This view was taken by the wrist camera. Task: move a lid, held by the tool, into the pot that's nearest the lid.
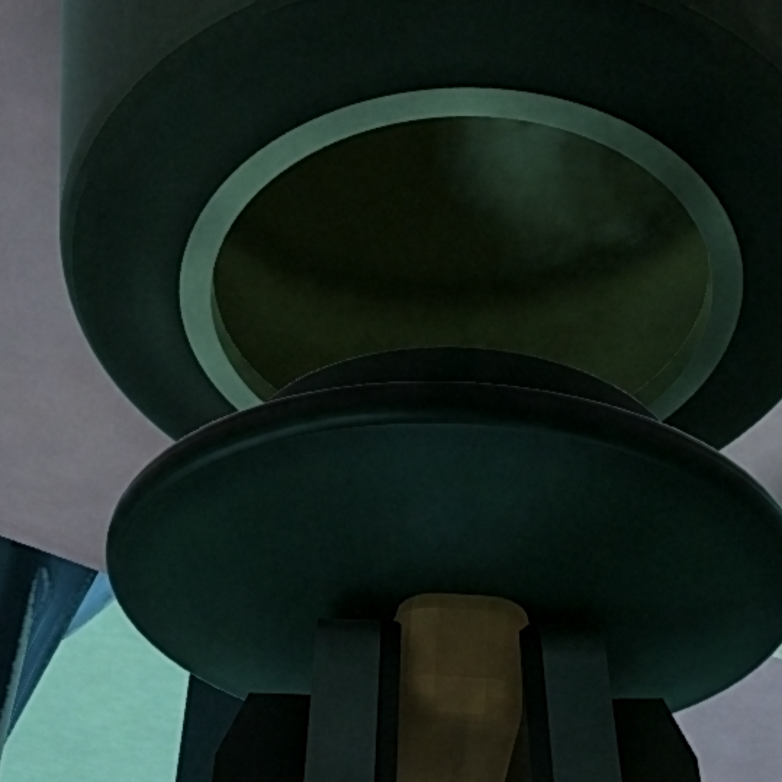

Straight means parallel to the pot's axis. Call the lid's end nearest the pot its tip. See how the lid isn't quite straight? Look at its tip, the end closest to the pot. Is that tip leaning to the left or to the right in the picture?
Right
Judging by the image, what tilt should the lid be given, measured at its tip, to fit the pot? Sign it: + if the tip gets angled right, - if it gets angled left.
-3.7°
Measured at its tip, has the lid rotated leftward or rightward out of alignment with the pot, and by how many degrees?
Rightward, 3.7°
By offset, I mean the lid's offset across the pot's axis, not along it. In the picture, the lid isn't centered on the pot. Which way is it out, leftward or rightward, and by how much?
Leftward, 1 mm
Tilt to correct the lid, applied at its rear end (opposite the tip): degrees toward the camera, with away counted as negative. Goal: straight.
4.4°
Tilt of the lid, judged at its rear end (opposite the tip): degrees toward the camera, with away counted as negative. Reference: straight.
-4.4°
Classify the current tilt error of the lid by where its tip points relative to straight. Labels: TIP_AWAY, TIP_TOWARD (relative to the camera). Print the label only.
TIP_TOWARD
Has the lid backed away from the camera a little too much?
No
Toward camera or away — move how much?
3 mm away from the camera.
